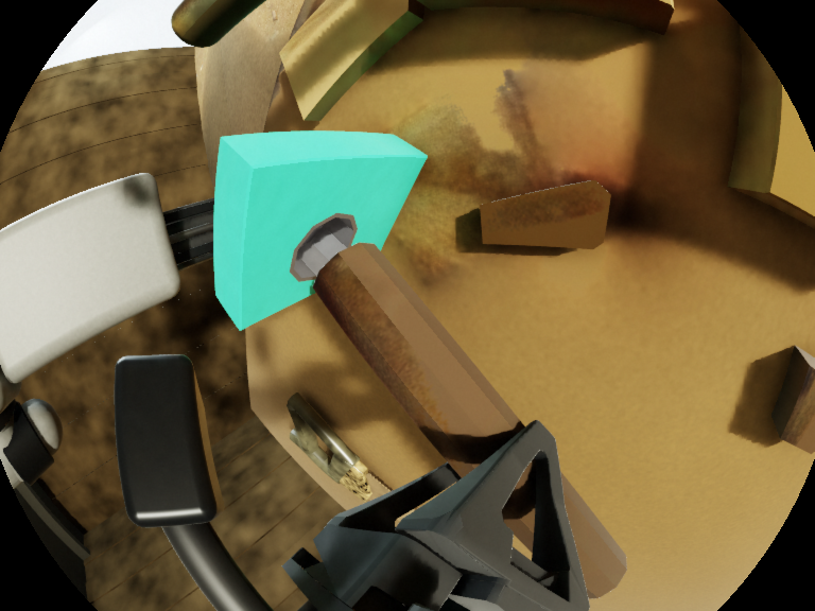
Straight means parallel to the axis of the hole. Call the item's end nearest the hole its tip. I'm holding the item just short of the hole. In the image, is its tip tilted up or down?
Up

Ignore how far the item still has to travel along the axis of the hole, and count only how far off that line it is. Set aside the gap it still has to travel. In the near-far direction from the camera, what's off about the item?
It's too far from the camera.

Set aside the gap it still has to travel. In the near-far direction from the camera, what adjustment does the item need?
Move it nearer the camera.
